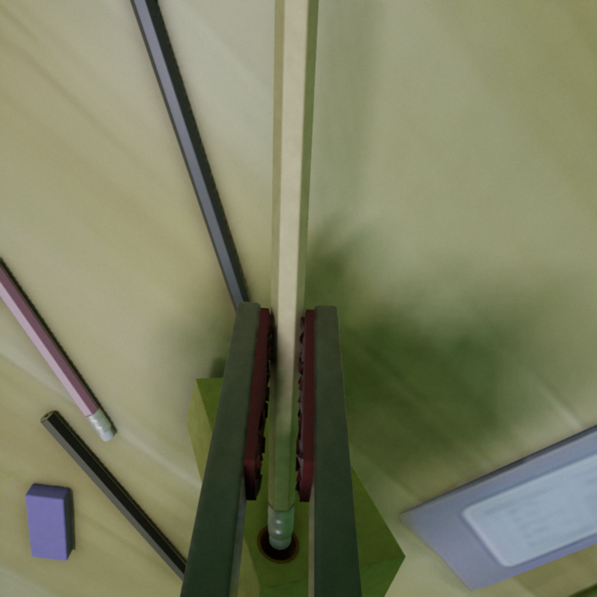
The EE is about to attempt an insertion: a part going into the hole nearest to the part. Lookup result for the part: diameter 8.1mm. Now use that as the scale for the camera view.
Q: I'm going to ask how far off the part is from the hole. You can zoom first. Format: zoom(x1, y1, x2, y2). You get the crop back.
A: zoom(200, 457, 340, 597)
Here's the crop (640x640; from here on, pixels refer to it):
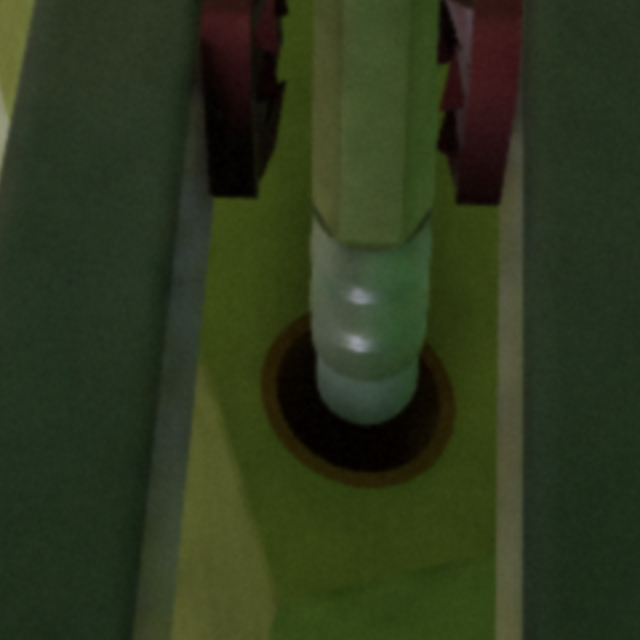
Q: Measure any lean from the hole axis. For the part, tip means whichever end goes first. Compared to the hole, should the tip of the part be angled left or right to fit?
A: Left.
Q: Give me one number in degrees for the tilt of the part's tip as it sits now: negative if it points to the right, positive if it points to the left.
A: -12°
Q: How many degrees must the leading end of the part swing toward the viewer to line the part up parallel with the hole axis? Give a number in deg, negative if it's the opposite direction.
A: 3
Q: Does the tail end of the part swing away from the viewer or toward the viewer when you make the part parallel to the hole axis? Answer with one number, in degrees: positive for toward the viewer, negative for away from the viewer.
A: -3
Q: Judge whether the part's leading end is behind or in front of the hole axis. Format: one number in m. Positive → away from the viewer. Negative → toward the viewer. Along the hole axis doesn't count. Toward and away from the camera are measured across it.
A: 0.0003
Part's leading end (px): [366, 385]
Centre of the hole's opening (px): [358, 393]
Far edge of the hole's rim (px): [382, 326]
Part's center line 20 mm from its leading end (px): [373, 179]
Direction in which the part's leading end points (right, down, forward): [-0.04, 0.89, 0.45]
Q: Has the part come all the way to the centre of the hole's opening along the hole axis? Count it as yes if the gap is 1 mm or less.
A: Yes
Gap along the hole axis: 0.0007 m
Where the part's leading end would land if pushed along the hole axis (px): [364, 392]
